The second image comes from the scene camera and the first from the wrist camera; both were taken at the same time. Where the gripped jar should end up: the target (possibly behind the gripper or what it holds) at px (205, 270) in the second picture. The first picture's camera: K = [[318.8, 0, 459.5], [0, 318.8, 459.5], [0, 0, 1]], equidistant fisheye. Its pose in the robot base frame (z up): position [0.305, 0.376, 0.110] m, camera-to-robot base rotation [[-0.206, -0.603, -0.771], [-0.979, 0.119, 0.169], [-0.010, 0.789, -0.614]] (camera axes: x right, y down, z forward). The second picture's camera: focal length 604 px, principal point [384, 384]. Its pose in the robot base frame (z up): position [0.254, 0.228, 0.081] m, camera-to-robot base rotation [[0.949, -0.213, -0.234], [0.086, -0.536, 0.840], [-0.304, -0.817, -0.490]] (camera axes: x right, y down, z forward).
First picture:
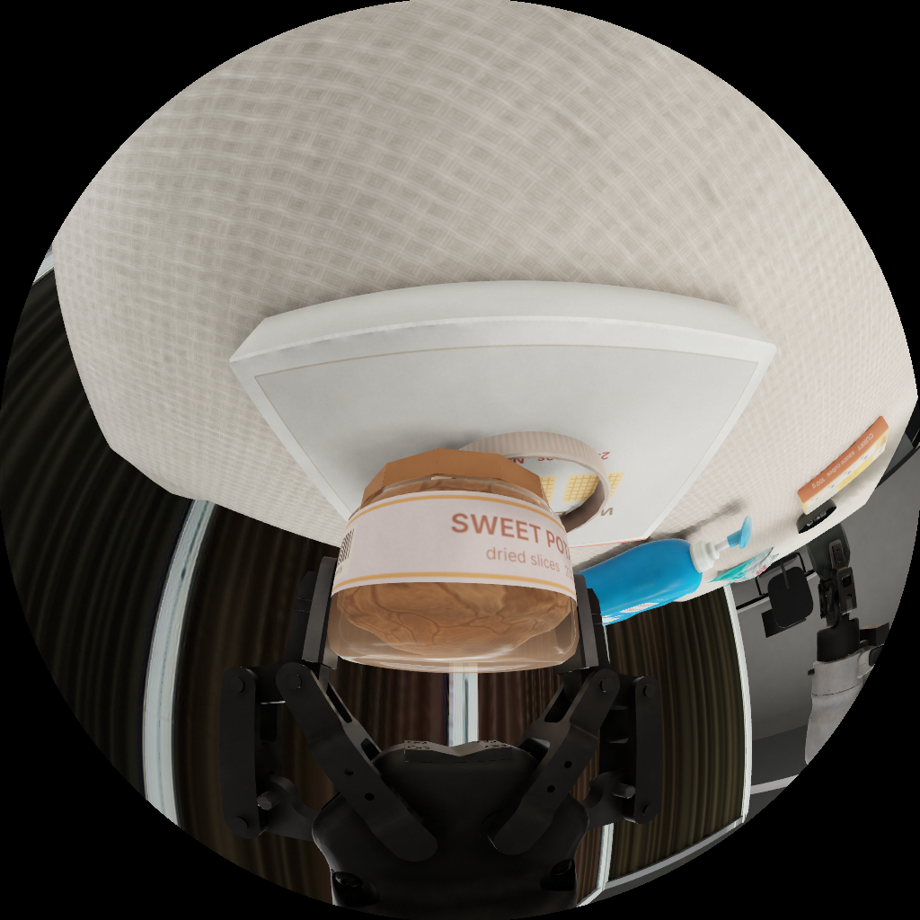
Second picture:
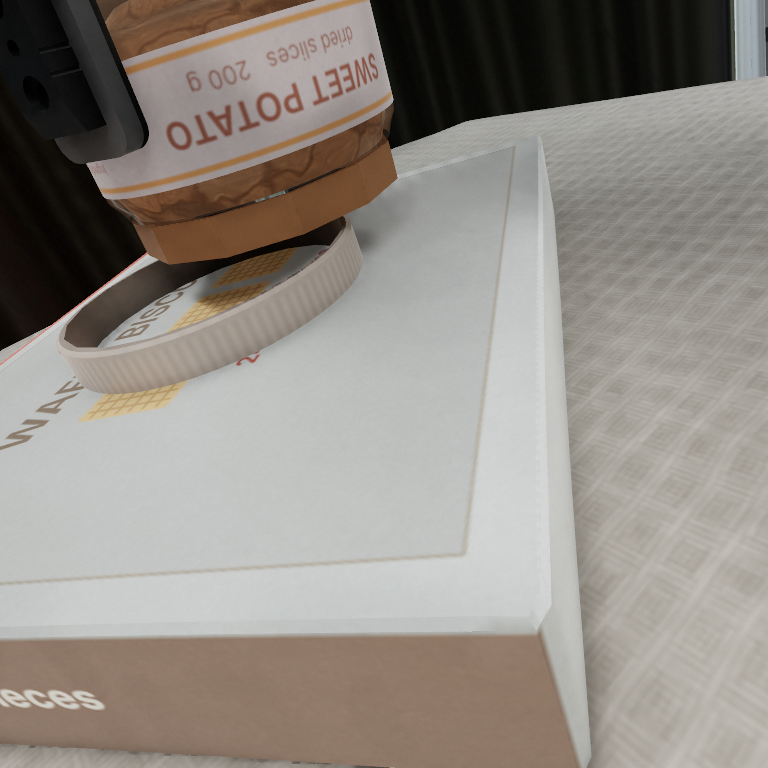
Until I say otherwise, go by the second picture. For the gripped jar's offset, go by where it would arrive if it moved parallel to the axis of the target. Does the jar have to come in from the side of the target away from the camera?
Yes

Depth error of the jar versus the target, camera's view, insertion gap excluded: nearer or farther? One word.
farther

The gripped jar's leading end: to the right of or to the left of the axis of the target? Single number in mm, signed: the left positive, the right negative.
-25

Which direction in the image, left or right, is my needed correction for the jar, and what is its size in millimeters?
Left, 25 mm

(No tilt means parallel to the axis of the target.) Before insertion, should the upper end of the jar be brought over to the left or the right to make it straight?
left

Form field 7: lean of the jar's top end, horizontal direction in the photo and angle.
Right, 2°

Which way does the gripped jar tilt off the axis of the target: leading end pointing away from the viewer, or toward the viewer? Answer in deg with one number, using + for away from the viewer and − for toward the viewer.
1

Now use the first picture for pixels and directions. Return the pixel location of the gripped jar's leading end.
[456, 510]

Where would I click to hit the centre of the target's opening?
[521, 510]

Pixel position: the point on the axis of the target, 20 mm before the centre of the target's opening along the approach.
[525, 552]

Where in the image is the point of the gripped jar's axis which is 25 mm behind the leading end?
[454, 567]

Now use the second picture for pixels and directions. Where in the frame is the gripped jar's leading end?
[273, 208]

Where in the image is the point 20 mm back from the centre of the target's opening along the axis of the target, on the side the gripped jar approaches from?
[169, 198]

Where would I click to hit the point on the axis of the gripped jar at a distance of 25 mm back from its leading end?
[241, 119]

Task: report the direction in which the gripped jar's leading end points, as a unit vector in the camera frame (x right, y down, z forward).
[0.26, 0.82, 0.51]

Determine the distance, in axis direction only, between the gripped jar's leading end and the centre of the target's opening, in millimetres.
5

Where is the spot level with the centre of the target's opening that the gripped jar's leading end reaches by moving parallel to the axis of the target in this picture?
[280, 224]

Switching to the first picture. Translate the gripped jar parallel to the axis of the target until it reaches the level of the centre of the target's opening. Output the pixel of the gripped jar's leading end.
[456, 500]

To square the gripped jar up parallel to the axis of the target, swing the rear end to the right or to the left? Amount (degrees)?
0°
